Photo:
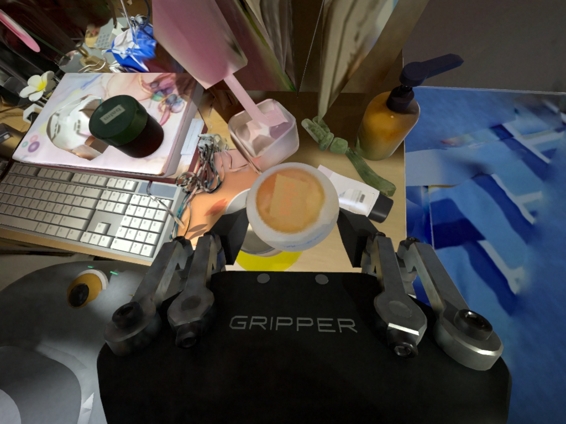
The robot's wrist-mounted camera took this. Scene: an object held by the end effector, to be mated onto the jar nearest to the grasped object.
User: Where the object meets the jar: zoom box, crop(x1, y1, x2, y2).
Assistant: crop(190, 90, 440, 340)
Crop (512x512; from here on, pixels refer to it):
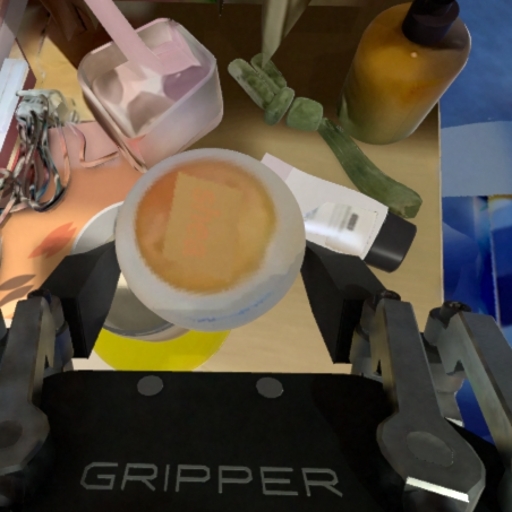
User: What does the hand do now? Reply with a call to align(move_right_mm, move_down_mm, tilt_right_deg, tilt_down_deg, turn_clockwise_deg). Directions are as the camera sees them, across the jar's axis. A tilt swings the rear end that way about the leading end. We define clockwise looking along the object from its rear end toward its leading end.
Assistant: align(-34.4, 3.5, -4, -1, 0)
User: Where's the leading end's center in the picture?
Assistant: (209, 244)
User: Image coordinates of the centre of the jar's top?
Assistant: (134, 263)
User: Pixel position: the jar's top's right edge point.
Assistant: (203, 260)
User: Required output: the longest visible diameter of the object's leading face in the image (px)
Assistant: 173 px
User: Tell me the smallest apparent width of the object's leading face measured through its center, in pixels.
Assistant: 164 px
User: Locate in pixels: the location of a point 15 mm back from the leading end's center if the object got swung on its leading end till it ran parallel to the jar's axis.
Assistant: (206, 231)
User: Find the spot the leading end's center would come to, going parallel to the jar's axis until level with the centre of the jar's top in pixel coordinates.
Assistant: (211, 252)
